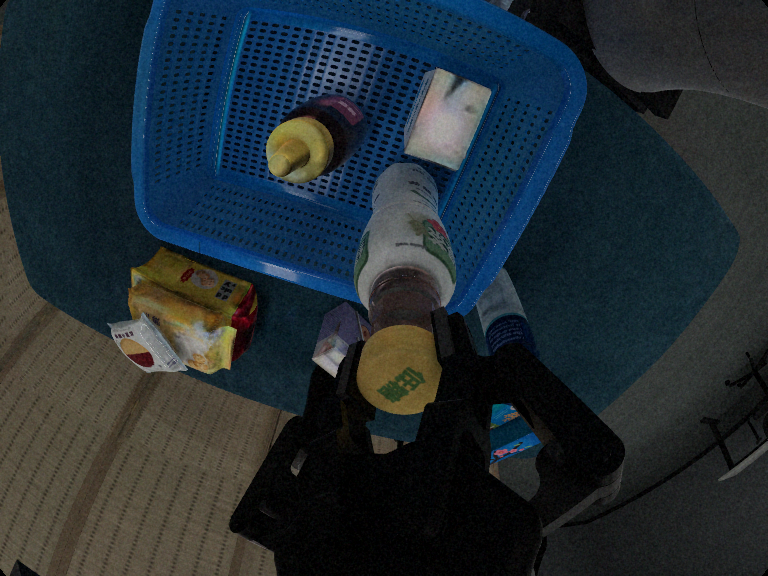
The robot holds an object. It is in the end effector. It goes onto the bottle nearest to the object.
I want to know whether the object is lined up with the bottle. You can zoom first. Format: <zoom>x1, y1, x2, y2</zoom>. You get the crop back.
<zoom>330, 300, 460, 430</zoom>
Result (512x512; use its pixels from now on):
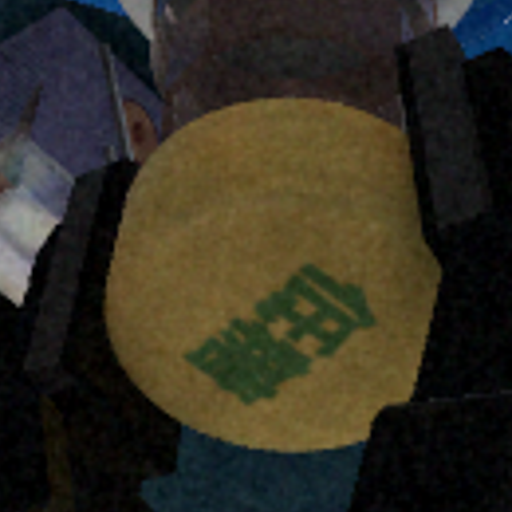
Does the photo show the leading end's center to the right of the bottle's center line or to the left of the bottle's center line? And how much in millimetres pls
right, 0.2 mm
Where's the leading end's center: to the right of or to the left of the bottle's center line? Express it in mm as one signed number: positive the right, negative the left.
0.2
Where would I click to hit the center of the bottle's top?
(292, 130)
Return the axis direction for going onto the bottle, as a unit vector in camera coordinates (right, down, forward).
[0.06, -0.59, 0.81]
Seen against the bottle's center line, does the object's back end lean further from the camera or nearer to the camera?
nearer
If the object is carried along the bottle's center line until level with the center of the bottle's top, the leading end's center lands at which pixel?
(294, 133)
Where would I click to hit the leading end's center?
(292, 240)
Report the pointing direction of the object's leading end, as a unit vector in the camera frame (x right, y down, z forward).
[0.10, -0.43, 0.90]
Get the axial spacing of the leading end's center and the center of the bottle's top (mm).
18.4 mm
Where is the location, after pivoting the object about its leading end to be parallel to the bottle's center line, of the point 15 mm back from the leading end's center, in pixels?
(290, 341)
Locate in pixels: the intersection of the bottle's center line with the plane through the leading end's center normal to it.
(291, 237)
